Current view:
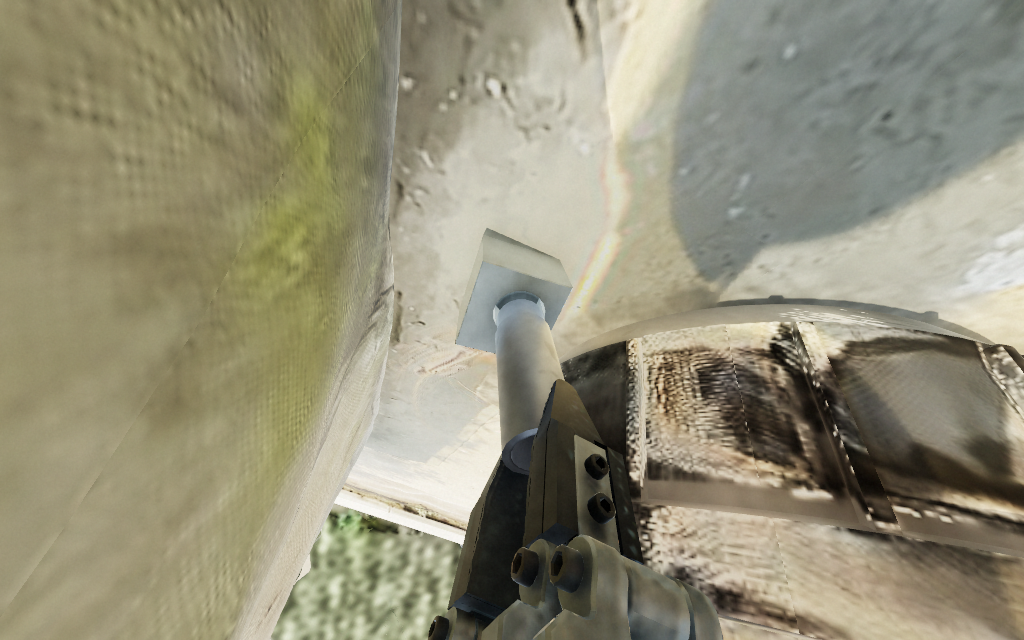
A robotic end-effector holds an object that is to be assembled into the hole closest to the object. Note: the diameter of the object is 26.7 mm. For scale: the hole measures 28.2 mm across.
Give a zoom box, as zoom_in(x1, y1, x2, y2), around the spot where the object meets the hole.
zoom_in(380, 210, 620, 450)
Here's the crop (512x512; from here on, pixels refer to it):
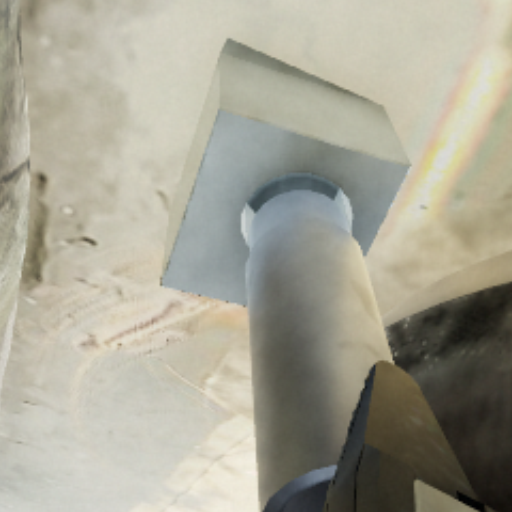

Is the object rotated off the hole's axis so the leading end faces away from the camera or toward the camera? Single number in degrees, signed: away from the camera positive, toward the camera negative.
-1
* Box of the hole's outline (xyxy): [241, 173, 352, 267]
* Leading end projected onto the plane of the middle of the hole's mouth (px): (296, 215)
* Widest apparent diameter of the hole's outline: 111 px
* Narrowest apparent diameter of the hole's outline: 93 px
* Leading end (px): (298, 232)
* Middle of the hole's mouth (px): (297, 222)
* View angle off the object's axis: 35°
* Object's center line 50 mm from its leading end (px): (324, 383)
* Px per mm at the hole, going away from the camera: 3.3
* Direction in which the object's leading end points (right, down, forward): [-0.07, -0.56, 0.82]
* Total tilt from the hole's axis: 1°
